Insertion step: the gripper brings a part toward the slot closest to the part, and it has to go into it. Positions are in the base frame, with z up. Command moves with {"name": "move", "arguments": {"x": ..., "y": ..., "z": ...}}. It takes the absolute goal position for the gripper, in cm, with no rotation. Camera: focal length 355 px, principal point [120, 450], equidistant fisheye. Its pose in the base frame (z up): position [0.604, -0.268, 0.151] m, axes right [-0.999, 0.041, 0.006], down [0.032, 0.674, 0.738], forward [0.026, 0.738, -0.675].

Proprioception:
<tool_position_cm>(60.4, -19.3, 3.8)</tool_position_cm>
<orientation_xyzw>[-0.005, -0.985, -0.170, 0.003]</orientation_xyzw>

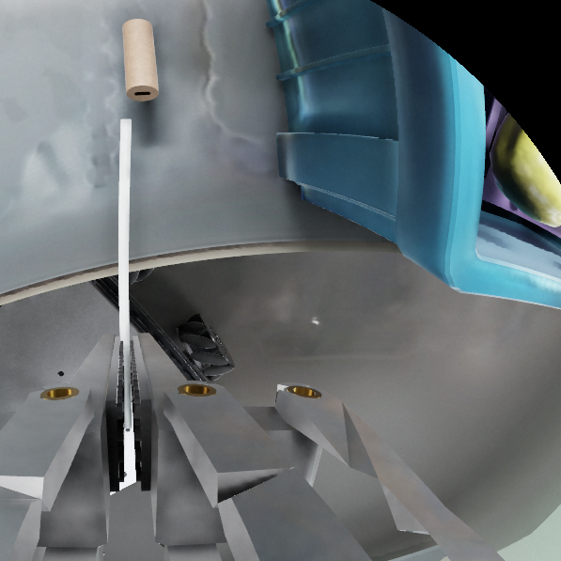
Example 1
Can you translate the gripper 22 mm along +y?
{"name": "move", "arguments": {"x": 60.4, "y": -17.1, "z": 3.8}}
